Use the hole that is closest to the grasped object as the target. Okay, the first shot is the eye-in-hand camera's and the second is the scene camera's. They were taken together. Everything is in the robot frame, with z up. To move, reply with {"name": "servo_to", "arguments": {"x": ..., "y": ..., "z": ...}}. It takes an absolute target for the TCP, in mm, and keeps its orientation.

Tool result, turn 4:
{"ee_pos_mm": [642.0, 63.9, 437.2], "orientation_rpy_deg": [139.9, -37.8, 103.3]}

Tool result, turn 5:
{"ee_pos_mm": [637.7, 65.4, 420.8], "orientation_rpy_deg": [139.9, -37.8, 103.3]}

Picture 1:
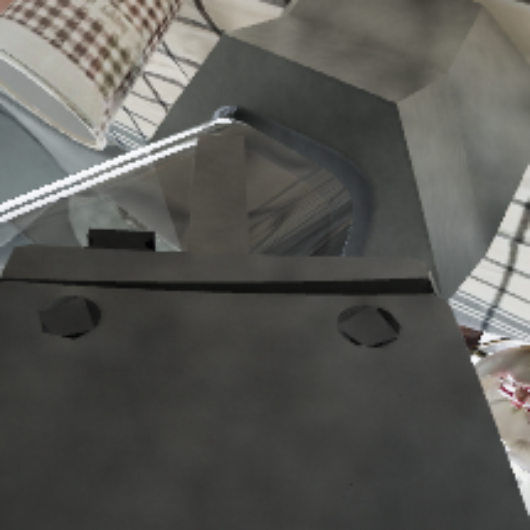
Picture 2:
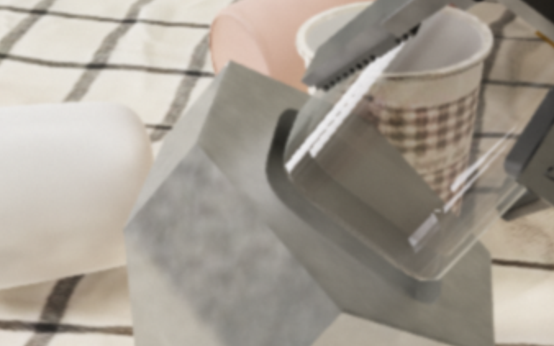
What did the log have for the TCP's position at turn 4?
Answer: [642.0, 63.9, 437.2]
